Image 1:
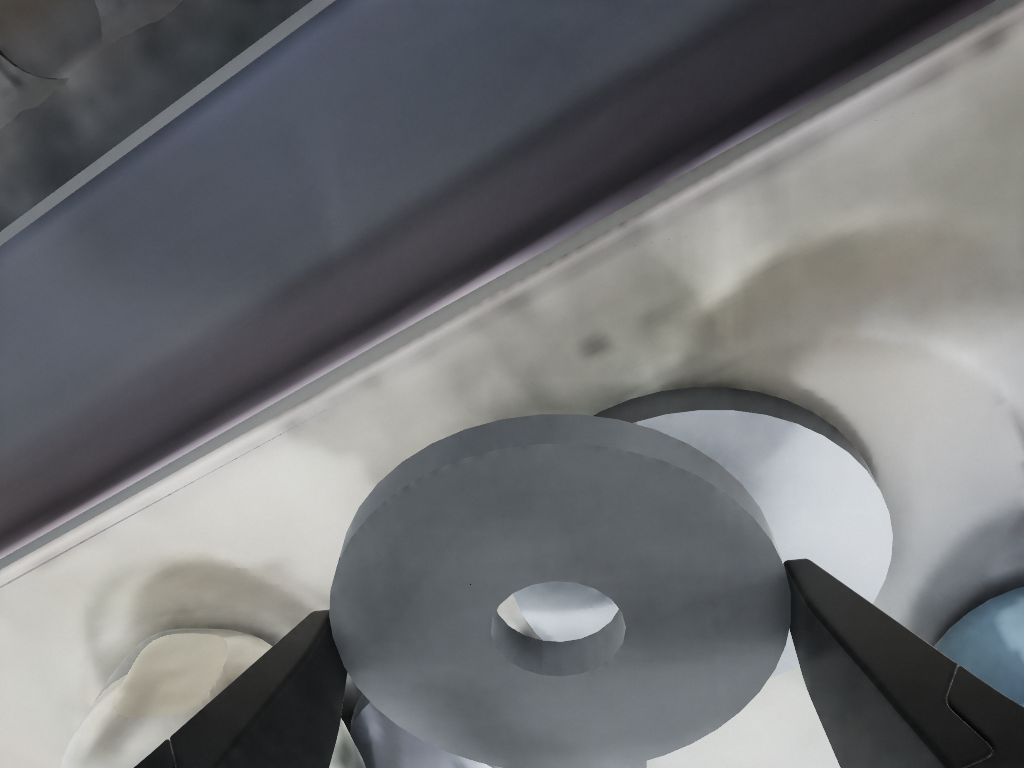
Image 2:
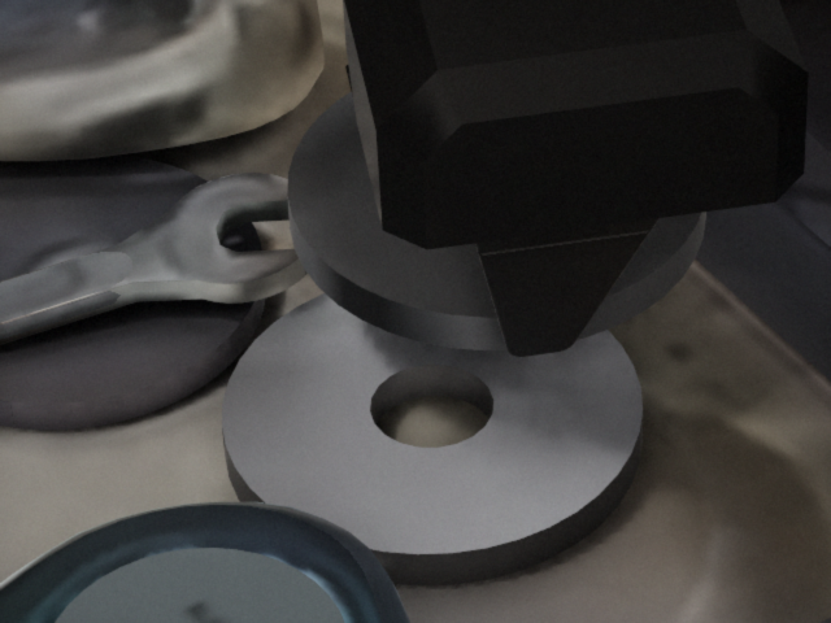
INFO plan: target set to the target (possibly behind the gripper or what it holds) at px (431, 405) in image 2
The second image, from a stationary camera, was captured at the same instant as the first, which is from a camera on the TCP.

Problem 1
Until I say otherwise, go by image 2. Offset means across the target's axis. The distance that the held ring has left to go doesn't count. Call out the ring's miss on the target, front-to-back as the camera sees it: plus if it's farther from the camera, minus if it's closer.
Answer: +27.6 mm

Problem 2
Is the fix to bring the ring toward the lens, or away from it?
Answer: Toward the lens, 27.6 mm.

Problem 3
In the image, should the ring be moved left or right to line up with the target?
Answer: Left

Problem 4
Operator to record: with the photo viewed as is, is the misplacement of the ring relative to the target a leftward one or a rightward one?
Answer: Rightward

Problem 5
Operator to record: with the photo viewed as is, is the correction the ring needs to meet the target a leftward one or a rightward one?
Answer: Leftward
